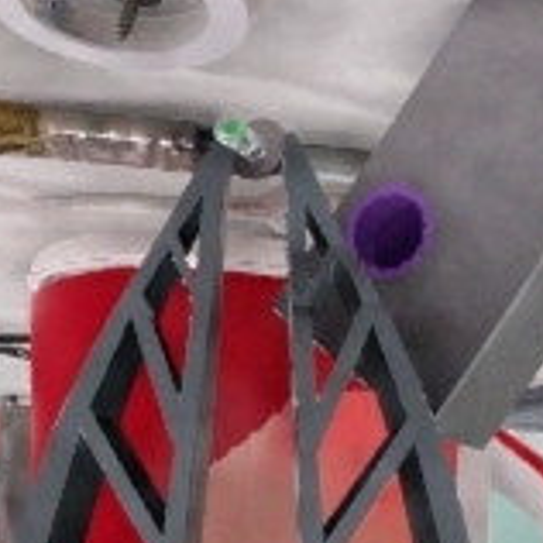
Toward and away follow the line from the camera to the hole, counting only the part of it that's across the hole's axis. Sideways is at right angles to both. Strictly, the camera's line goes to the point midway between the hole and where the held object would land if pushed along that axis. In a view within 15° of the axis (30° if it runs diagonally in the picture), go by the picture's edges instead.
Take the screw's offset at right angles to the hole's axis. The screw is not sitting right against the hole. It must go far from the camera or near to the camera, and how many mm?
Near to the camera, by 5.3 mm.
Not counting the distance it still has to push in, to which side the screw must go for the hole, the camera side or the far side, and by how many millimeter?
To the camera side, 5.3 mm.
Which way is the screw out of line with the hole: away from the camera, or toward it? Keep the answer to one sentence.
It is out of line away from the camera.
